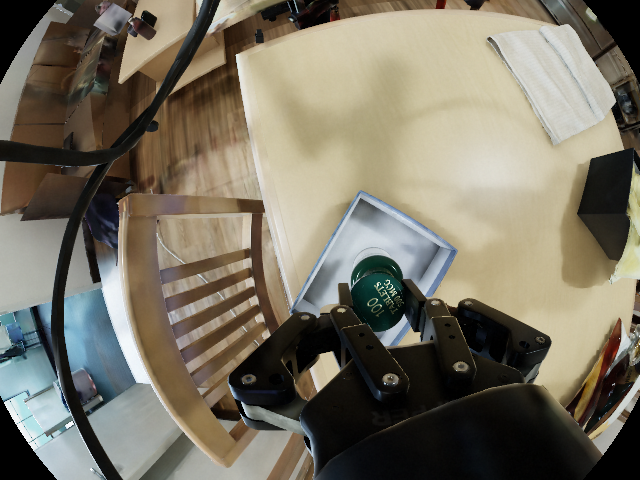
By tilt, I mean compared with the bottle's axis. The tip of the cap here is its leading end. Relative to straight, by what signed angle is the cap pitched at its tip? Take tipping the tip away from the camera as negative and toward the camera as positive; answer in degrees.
-11°

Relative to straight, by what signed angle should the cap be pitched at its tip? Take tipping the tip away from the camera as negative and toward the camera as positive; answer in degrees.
+11°

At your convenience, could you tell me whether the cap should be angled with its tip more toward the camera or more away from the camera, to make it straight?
Toward

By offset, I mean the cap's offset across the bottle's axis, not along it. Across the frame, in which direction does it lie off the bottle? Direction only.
left

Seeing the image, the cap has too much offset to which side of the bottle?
The left

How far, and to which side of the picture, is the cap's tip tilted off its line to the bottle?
9° to the left

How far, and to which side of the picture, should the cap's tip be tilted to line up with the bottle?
9° to the right
